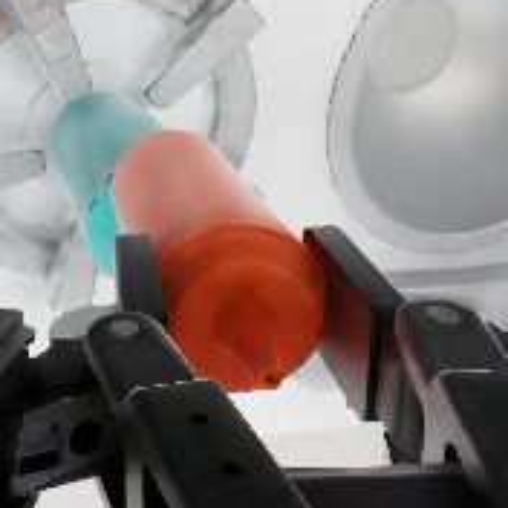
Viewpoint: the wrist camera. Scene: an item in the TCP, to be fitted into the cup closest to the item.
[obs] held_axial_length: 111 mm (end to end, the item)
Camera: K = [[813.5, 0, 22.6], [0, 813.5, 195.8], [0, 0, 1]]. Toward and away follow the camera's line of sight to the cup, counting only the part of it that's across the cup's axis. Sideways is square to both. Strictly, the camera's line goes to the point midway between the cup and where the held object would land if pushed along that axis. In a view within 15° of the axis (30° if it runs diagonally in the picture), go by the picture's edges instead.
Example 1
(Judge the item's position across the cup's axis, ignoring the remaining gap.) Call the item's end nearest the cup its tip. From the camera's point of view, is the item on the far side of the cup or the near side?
The near side

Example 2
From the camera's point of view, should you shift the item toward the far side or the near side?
The far side

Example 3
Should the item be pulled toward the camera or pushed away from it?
pushed

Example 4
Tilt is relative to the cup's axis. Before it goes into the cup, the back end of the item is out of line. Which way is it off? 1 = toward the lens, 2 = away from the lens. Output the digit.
1

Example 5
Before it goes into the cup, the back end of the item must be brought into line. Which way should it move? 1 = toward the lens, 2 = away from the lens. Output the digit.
2

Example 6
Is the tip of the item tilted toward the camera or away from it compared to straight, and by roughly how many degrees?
Away from the camera, 17°

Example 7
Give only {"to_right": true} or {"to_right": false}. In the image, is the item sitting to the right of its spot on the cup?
{"to_right": true}

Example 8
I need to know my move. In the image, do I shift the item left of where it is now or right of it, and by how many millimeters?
Left of it, 8 mm

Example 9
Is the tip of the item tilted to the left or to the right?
The tip is tilted to the right.
